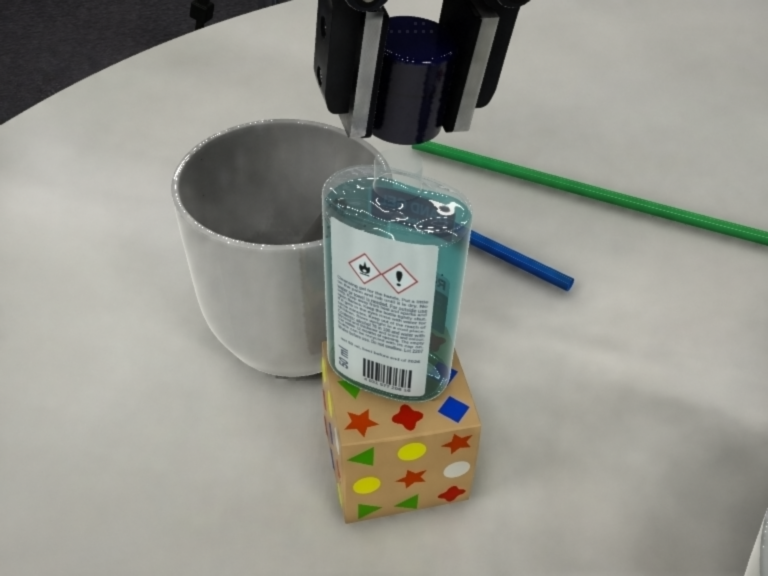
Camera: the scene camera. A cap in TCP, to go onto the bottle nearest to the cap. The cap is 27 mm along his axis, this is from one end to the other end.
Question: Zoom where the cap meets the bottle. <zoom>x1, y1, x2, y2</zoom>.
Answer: <zoom>250, 0, 540, 290</zoom>
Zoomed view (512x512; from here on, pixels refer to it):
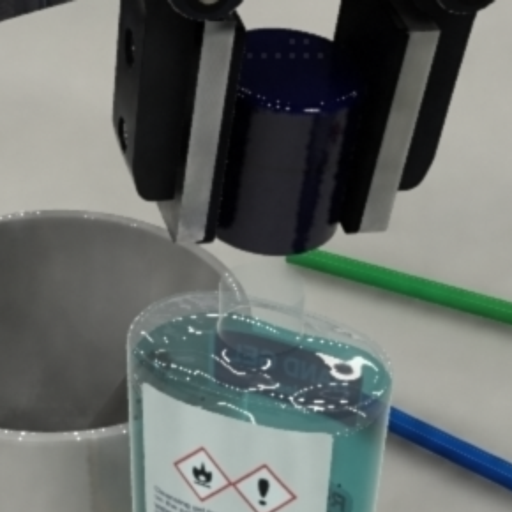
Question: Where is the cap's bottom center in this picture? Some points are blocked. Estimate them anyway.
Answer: [266, 213]
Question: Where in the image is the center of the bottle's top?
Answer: [259, 329]
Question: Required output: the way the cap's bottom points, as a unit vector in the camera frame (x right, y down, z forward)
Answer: [-0.11, 0.67, 0.73]
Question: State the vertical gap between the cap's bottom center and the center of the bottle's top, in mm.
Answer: 23.7 mm
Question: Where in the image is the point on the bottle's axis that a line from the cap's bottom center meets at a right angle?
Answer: [265, 212]
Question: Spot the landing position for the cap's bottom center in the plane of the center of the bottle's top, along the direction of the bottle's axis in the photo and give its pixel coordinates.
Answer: [260, 330]
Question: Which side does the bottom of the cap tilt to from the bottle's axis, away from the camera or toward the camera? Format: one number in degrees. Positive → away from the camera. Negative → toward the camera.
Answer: 3
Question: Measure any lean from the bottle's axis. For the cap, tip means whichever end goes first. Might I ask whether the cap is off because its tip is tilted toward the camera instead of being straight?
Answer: No
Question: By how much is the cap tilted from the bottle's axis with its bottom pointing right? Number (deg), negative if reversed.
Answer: -5
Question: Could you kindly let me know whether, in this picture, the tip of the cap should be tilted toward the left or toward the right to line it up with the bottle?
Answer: The tip should be tilted toward the right.
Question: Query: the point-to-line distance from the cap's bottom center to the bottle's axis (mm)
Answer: 0.3 mm
